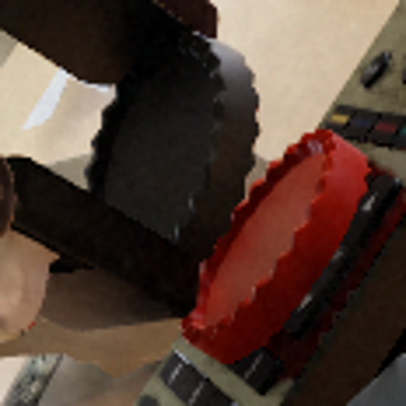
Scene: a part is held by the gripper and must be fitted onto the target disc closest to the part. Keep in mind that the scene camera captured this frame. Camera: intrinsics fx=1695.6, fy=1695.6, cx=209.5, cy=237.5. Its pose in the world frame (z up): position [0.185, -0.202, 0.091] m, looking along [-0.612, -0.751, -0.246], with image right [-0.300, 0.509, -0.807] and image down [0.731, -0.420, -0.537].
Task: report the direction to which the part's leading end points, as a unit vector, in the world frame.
[-0.37, -0.07, -0.93]

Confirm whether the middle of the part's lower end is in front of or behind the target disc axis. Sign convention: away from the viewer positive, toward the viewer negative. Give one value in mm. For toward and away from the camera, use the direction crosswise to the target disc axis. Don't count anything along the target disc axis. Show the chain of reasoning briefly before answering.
Leading end at (187, 166), target disc at (253, 232)
Gap along the axis ≈ 11.5 mm
Pushed straight on, it lands at (258, 214)
Its miss has a component of 5.7 px away from the viewer
Scale that way ≈ 2.02 px/mm
Offset = 5.7 / 2.02 = 2.8 mm
Final answer: +2.8

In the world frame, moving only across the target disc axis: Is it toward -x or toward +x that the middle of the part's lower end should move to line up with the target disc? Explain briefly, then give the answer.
Move toward the bottom of the picture ≈ 2.4 mm, along [0.76, -0.65, 0.00]
Move away from the viewer ≈ -2.8 mm, along [-0.65, -0.76, 0.00]
x: 2.4 × 0.76 + -2.8 × -0.65 = 3.6 mm
Final answer: +x

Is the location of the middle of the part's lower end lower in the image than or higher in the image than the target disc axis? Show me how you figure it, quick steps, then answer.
Leading end at (187, 166), target disc at (253, 232)
Gap along the axis ≈ 11.5 mm
Pushed straight on, it lands at (258, 214)
Its miss has a component of 18.1 px toward the top of the picture
Scale that way ≈ 7.68 px/mm
Offset = 18.1 / 7.68 = 2.4 mm
Final answer: higher

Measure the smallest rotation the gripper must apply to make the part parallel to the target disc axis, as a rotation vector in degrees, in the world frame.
[4, -22, 0]

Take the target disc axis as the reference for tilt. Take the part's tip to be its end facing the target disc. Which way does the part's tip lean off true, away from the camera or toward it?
Away

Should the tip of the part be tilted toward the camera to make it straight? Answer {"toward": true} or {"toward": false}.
{"toward": true}

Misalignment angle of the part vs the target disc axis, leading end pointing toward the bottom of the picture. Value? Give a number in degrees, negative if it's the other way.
-13

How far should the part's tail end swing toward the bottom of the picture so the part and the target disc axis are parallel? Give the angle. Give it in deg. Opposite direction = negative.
-13

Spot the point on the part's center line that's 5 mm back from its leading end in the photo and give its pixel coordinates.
(155, 155)

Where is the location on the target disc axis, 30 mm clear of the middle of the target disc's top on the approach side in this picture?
(61, 103)

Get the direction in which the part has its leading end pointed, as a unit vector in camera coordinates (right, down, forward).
[0.82, 0.26, 0.51]

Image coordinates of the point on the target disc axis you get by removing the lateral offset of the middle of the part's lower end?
(181, 184)

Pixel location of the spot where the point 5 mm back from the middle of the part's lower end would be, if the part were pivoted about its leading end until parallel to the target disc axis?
(156, 145)
